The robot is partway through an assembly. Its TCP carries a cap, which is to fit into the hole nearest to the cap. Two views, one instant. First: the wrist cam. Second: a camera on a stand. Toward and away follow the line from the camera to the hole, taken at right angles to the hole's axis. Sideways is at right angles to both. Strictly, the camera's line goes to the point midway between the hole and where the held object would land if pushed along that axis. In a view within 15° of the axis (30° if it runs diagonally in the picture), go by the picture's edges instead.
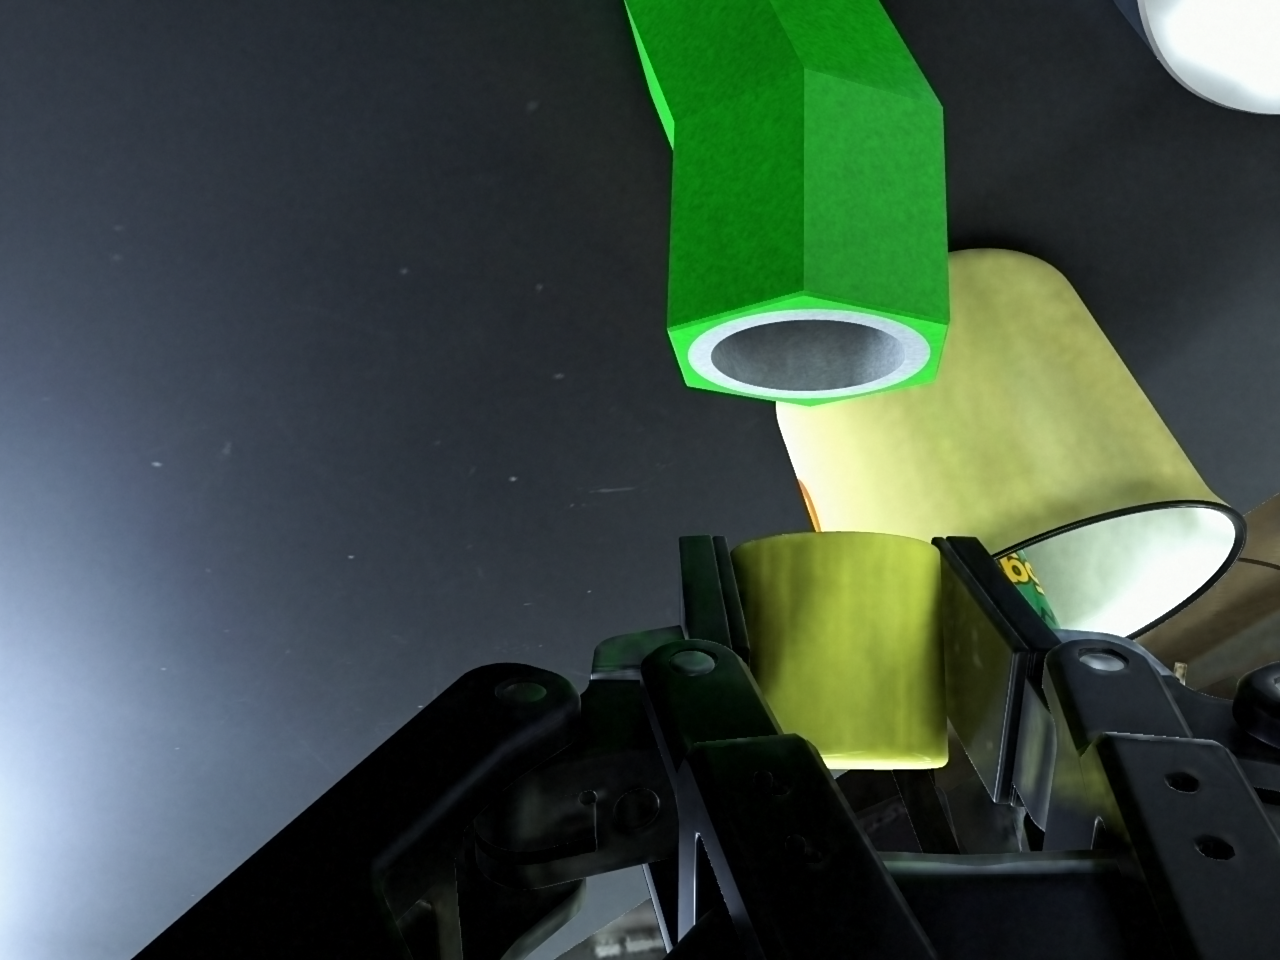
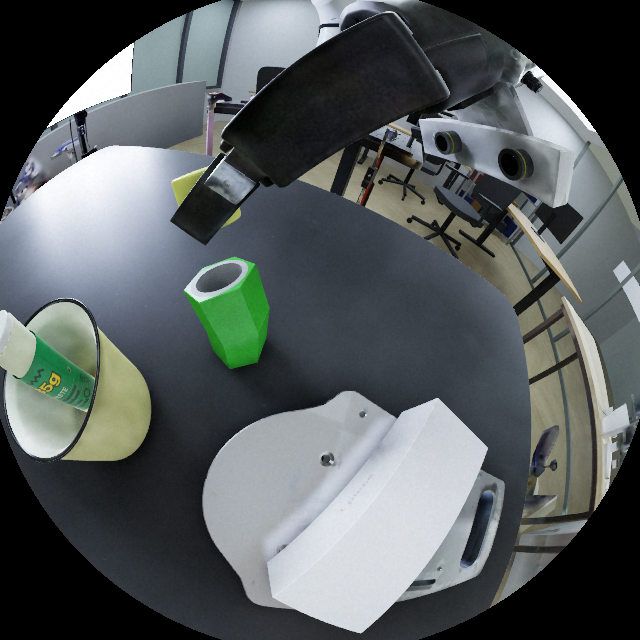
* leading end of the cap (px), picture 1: (833, 554)
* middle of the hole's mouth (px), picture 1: (807, 358)
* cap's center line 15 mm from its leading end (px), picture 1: (835, 658)
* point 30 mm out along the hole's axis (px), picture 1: (807, 539)
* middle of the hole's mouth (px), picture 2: (218, 276)
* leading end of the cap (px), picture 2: (214, 222)
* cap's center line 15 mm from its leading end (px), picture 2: (206, 196)
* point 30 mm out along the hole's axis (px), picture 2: (201, 232)
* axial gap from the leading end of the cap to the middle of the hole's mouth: 34 mm
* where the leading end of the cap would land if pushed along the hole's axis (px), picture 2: (232, 274)
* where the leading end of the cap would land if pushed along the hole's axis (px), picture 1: (831, 336)

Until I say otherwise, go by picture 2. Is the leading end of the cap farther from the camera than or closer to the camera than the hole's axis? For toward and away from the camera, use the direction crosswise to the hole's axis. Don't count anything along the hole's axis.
closer

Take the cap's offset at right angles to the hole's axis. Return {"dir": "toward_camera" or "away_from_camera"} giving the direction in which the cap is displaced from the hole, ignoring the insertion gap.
{"dir": "toward_camera"}

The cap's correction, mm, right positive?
-8 mm

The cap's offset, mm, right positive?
8 mm

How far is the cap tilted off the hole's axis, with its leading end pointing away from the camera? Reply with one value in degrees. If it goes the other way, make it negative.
1.0
